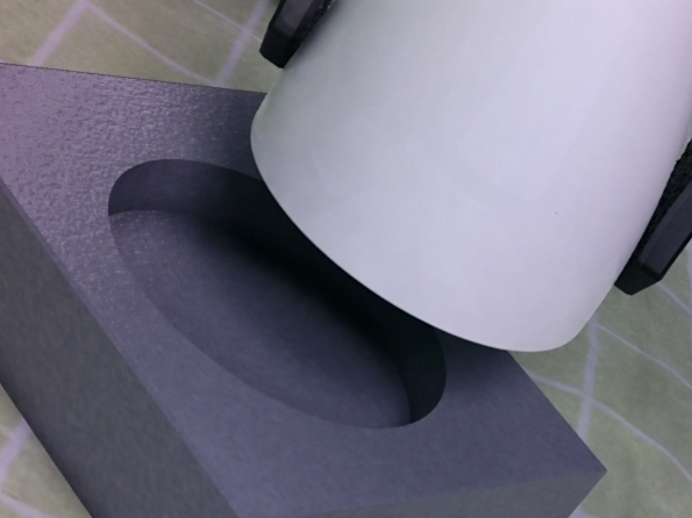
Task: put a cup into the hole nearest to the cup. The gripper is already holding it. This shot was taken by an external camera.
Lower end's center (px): (420, 222)
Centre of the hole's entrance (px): (282, 288)
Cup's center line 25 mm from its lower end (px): (485, 124)
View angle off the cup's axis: 64.5 degrees
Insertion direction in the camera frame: [-0.54, 0.69, 0.48]
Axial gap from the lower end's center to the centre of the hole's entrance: 0.0255 m
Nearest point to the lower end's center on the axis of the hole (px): (347, 192)
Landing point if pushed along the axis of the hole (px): (354, 314)
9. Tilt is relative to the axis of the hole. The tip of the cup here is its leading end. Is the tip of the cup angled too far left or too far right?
Too far right
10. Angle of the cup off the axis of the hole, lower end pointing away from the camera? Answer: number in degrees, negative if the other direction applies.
1.2
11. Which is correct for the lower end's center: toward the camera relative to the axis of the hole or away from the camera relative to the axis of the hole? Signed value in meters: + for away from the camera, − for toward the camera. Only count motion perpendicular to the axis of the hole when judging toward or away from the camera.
0.0082
